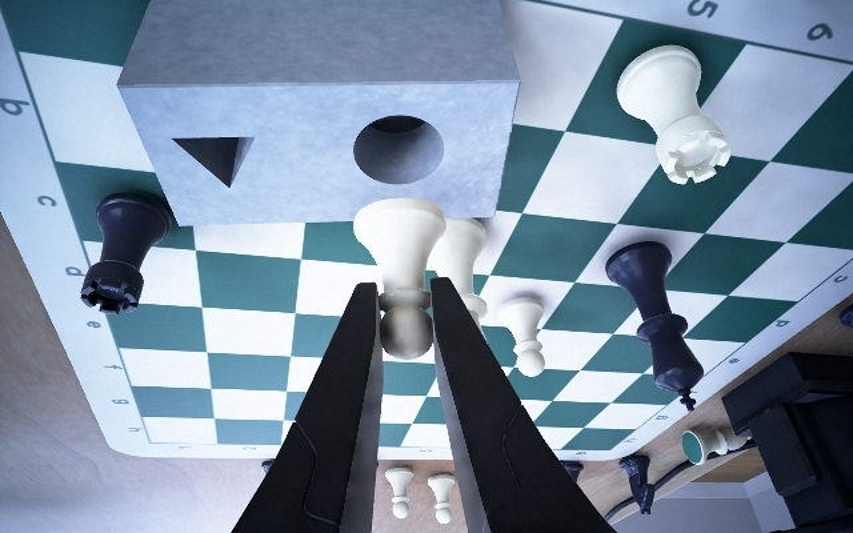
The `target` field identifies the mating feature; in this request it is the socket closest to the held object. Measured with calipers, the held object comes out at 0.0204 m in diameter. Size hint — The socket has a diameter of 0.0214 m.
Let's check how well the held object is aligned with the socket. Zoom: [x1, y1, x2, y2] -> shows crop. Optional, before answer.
[230, 0, 660, 430]
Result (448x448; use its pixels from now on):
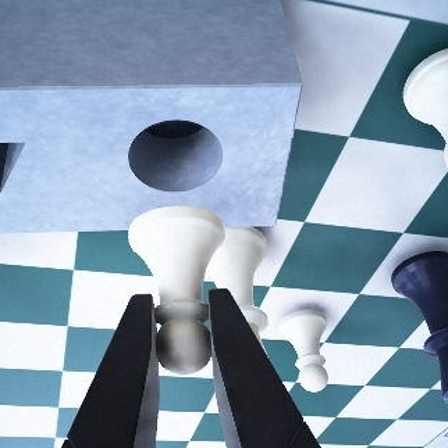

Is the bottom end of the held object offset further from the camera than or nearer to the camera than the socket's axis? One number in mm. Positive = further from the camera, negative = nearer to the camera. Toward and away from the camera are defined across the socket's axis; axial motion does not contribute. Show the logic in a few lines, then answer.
Leading end at [176, 226], socket at [175, 158]
Gap along the axis ≈ 17.1 mm
Pushed straight in, it lands at [173, 172]
Its miss has a component of 13.8 px further from the camera
Scale that way ≈ 3.28 px/mm
Offset = 13.8 / 3.28 = 4.2 mm
Answer: 4.2

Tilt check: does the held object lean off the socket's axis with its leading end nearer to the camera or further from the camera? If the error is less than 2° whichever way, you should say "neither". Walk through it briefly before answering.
If it were straight, the held object would be seen about 48° from end-on
It's seen about 62° from end-on
Its rear end leans 62 - 48 = 14° further from the camera, so its leading end points nearer to the camera
Answer: nearer
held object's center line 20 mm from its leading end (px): [181, 314]
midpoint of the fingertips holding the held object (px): [176, 305]
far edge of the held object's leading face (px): [177, 248]
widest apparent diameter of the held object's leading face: 95 px
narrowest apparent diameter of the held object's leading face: 45 px
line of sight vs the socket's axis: 42°
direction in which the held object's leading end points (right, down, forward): [-0.07, -0.91, 0.40]
